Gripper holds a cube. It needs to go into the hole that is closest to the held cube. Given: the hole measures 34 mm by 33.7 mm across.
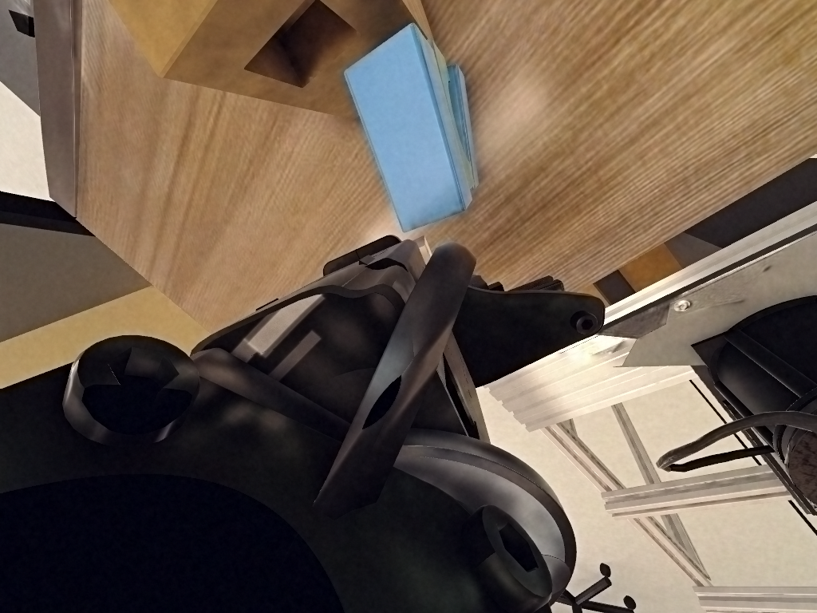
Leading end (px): [395, 253]
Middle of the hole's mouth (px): [306, 50]
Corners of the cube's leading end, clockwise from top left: [372, 259], [424, 234], [425, 244], [361, 274]
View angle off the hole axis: 64 degrees
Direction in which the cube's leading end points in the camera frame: [-0.43, -0.84, -0.33]
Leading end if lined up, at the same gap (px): [400, 249]
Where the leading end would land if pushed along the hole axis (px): [297, 51]
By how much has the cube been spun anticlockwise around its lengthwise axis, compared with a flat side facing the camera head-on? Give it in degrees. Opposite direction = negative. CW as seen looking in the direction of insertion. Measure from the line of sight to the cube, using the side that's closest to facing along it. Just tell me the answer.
9
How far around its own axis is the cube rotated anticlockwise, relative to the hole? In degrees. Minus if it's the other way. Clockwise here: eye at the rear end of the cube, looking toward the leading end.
-17
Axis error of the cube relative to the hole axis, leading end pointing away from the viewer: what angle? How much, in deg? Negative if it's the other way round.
0
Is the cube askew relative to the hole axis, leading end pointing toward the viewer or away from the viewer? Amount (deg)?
0 degrees
